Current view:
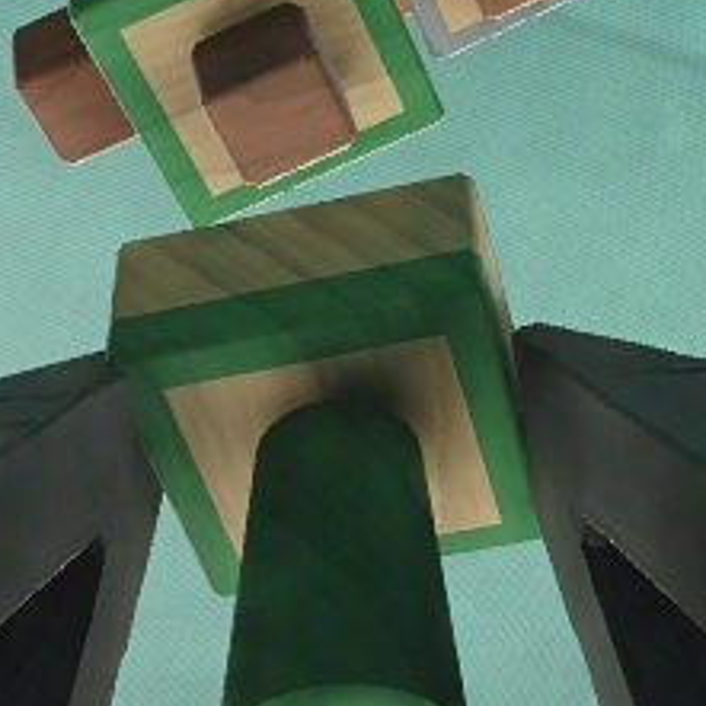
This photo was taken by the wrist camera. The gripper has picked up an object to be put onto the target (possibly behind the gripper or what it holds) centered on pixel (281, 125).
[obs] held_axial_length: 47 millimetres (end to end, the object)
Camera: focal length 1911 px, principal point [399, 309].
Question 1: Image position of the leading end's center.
[336, 331]
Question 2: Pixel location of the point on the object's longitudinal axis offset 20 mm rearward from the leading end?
[339, 496]
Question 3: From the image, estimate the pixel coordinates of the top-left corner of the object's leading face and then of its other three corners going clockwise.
[112, 237], [471, 162], [539, 416], [219, 477]
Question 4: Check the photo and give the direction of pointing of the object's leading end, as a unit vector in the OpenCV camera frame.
[-0.04, -0.67, 0.74]
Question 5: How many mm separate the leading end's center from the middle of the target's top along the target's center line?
32.2 mm
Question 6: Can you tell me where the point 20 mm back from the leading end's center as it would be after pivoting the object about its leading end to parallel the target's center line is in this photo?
[378, 476]
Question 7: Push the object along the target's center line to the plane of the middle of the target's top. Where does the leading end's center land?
[283, 147]
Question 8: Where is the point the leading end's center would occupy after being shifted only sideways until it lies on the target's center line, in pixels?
[335, 308]
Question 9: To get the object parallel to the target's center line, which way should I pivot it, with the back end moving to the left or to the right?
Right
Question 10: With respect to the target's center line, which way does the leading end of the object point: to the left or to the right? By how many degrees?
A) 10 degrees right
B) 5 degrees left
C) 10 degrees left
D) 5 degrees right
A
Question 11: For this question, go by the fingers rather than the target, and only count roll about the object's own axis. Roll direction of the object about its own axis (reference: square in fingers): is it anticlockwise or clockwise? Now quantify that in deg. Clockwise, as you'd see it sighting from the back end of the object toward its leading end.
12 degrees anticlockwise
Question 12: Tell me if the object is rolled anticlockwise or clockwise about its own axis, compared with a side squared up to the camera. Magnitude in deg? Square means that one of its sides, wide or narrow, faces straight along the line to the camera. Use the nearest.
14 degrees anticlockwise
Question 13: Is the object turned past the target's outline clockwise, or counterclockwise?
clockwise
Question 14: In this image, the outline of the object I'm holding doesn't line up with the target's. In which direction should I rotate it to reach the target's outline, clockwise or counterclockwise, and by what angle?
Counterclockwise, 8°.
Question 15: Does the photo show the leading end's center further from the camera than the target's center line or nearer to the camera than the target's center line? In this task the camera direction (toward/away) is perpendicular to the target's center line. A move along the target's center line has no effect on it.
Further
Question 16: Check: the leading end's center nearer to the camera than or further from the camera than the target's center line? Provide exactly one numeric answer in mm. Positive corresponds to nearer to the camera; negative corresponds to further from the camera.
-2.6
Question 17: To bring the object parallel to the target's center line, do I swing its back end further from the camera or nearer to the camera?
Nearer
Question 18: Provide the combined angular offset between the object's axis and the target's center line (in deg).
11
